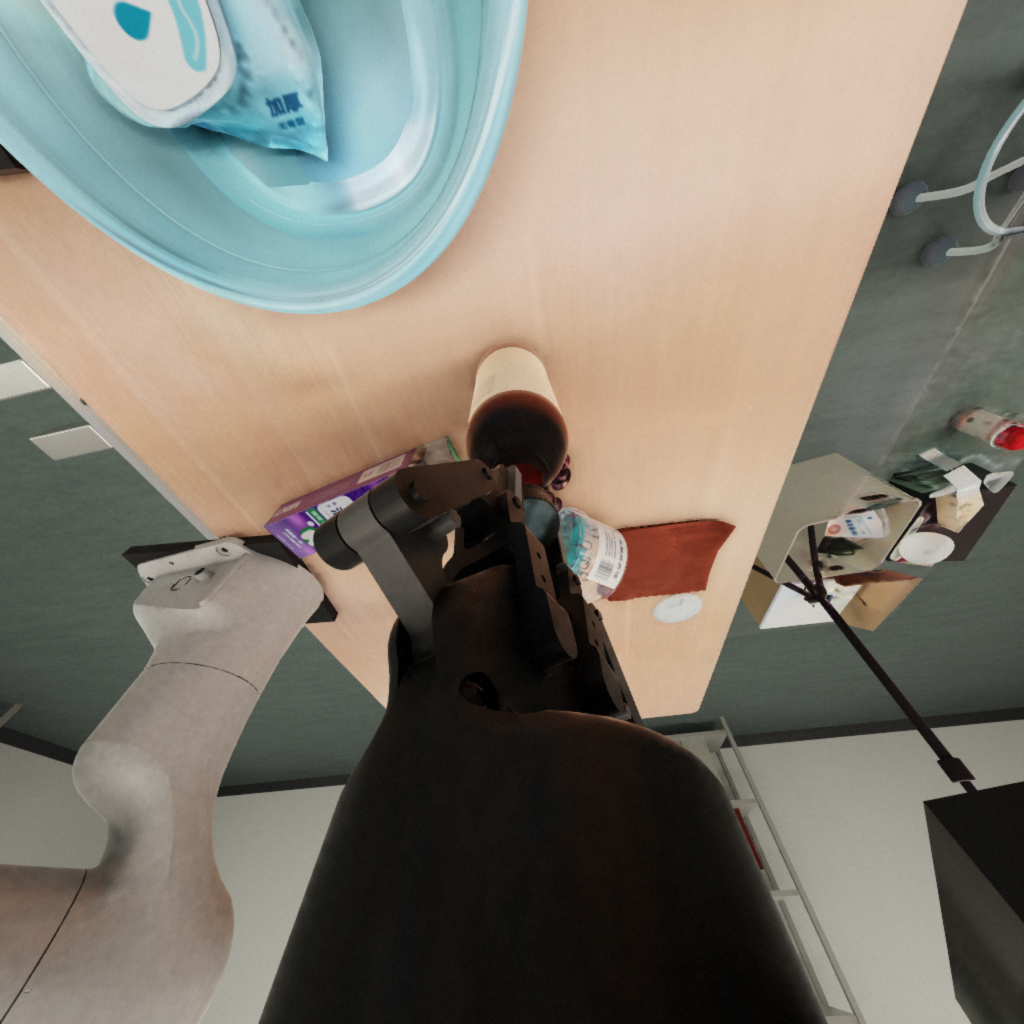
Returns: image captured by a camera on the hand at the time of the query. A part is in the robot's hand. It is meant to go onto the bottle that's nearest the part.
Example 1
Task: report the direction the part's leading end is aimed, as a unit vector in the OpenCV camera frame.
[-0.13, -0.42, 0.90]
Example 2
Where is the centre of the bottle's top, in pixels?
(519, 476)
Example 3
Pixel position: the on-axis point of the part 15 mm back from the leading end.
(528, 525)
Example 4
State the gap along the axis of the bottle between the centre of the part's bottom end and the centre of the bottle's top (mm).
24.7 mm
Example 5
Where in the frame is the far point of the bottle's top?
(521, 499)
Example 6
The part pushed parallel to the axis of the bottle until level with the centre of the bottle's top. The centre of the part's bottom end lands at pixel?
(520, 484)
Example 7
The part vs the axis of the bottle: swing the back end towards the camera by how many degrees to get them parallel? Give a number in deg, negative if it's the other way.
-13
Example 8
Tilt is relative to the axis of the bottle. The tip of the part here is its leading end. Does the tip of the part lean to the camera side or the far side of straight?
It leans to the far side, by 13°.
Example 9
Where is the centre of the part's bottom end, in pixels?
(522, 511)
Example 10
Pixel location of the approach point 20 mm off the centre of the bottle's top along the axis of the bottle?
(521, 497)
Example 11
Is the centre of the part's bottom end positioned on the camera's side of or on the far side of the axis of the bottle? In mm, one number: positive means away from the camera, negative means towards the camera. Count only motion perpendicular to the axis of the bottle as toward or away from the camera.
+5.1
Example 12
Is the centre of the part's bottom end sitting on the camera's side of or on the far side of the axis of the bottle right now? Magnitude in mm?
Far side, 5.1 mm
